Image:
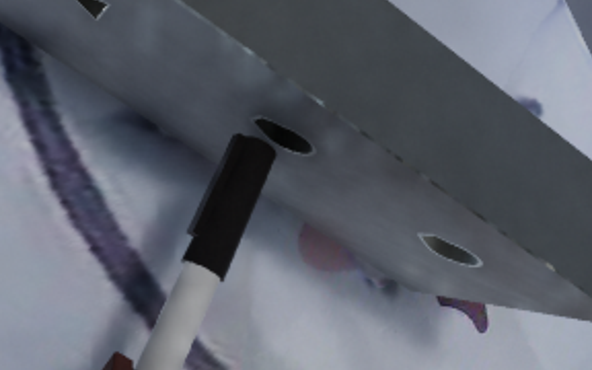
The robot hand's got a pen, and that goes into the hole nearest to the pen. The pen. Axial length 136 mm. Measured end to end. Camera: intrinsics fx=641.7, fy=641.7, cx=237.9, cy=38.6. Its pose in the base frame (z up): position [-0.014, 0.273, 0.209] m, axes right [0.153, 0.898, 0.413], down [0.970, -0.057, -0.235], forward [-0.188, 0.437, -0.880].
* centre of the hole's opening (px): [283, 136]
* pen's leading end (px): [256, 143]
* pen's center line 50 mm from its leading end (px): [166, 338]
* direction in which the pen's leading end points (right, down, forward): [0.41, -0.77, 0.49]
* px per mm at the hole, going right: 3.9
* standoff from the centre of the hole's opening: 5.5 mm
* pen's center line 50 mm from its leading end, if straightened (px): [159, 335]
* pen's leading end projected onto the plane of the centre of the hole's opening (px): [265, 124]
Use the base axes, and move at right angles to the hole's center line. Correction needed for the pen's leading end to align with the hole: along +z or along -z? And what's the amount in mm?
-z, 0.1 mm
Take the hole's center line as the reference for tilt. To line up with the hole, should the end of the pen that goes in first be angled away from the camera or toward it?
toward
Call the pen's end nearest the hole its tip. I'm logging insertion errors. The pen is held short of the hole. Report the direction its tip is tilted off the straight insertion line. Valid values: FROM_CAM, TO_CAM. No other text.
FROM_CAM
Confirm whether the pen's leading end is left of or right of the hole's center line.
left
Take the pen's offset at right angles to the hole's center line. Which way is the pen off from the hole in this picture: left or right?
left
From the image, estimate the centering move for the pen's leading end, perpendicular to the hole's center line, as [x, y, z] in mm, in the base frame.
[3.6, 4.5, -0.1]
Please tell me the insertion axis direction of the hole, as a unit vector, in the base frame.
[-0.78, 0.63, 0.00]
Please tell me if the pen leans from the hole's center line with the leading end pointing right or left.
left
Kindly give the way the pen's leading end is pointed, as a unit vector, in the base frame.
[-0.78, 0.62, -0.08]
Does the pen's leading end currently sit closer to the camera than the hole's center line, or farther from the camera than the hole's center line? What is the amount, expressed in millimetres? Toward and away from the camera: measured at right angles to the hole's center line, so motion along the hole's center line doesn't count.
closer, 2.2 mm
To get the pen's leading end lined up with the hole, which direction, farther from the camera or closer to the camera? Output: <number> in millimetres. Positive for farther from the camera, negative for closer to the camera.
2.2
